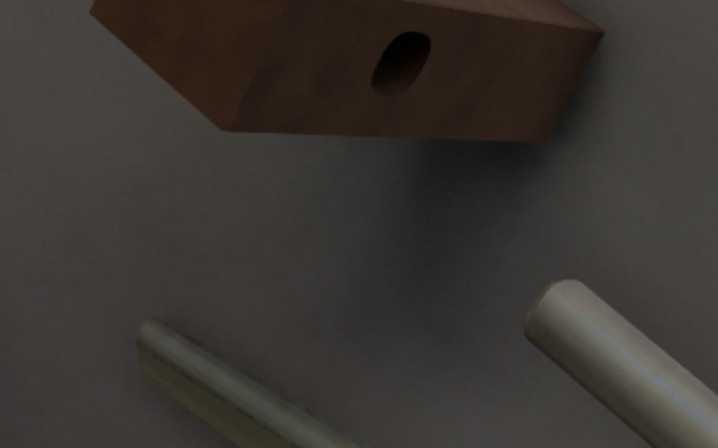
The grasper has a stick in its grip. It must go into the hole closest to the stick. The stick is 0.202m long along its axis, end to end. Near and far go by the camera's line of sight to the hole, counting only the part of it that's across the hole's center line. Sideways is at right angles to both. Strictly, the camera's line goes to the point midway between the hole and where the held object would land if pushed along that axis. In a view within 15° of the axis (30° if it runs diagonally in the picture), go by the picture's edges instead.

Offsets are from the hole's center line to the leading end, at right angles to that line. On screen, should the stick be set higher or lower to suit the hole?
higher

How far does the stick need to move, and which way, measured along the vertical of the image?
9.3 mm toward the top
